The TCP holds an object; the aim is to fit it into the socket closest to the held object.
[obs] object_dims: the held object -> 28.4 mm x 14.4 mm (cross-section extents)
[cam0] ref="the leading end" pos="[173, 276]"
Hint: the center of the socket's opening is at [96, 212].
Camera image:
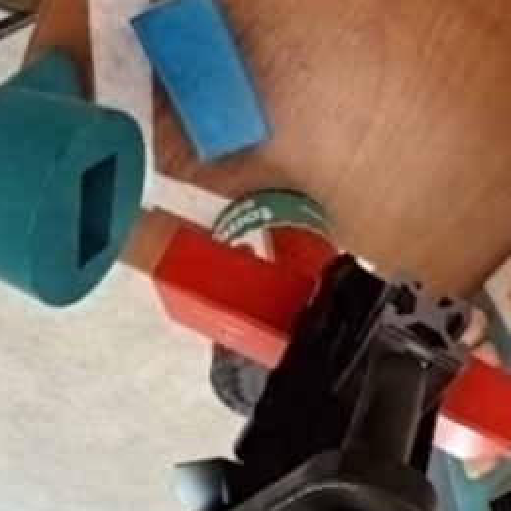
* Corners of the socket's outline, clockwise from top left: [81, 172], [116, 152], [109, 244], [77, 271]
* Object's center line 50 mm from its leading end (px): [365, 362]
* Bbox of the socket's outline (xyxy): [77, 152, 116, 271]
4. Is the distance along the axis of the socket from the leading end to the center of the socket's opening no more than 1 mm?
No
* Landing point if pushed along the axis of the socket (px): [75, 235]
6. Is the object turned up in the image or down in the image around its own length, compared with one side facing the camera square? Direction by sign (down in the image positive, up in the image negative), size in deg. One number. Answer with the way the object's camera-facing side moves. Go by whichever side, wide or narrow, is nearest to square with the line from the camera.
-18
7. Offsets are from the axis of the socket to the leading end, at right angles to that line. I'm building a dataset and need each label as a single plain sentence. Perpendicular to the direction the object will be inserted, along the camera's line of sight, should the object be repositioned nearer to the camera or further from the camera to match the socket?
It should be repositioned further from the camera.
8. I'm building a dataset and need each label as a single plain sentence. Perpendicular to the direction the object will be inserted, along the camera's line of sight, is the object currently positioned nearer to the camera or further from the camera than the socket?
It is positioned nearer to the camera.
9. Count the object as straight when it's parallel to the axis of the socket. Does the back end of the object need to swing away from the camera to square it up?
Yes
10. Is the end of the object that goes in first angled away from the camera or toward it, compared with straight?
away
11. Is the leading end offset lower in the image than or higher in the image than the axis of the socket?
Lower
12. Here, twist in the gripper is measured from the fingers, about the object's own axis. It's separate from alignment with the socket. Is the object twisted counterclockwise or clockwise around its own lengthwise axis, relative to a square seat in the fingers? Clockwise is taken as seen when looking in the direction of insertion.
Counterclockwise
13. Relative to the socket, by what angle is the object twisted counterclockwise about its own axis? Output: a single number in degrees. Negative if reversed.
33
